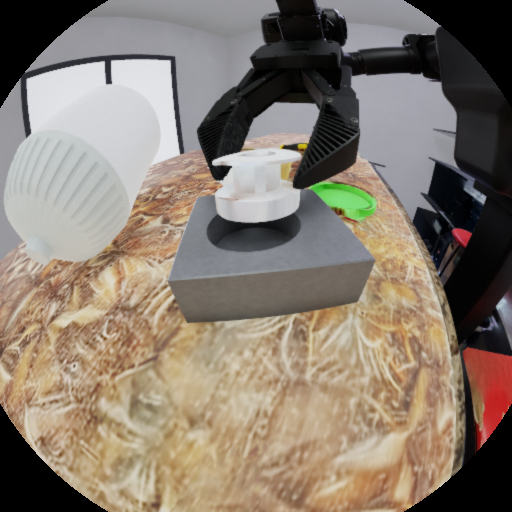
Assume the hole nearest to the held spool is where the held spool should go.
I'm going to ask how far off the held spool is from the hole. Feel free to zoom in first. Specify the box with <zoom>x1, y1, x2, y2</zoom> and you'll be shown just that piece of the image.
<zoom>160, 120, 340, 300</zoom>
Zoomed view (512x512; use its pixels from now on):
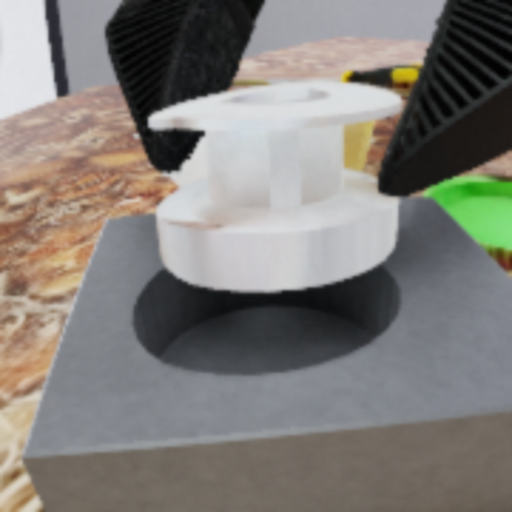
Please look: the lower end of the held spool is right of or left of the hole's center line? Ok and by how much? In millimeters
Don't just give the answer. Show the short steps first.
Leading end at [273, 234], hole at [261, 292]
Gap along the axis ≈ 4.0 mm
Pushed straight in, it lands at [274, 250]
Its miss has a component of 14.5 px right
Scale that way ≈ 4.8 px/mm
Offset = 14.5 / 4.8 = 3.0 mm
Answer: Right, 3.0 mm
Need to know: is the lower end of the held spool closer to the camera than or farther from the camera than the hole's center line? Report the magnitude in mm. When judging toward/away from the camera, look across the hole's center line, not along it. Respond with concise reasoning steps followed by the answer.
Leading end at [273, 234], hole at [261, 292]
Gap along the axis ≈ 4.0 mm
Pushed straight in, it lands at [274, 250]
Its miss has a component of 40.8 px farther from the camera
Scale that way ≈ 2.12 px/mm
Offset = 40.8 / 2.12 = 19.2 mm
Answer: Farther, 19.2 mm
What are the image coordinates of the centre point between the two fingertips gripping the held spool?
[257, 215]
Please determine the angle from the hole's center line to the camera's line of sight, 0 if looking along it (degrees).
62 deg
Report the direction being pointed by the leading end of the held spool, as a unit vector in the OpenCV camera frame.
[0.03, 0.79, 0.61]
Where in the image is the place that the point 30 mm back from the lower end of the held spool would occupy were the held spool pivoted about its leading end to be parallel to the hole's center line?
[269, 99]
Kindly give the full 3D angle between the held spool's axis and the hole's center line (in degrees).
0 deg
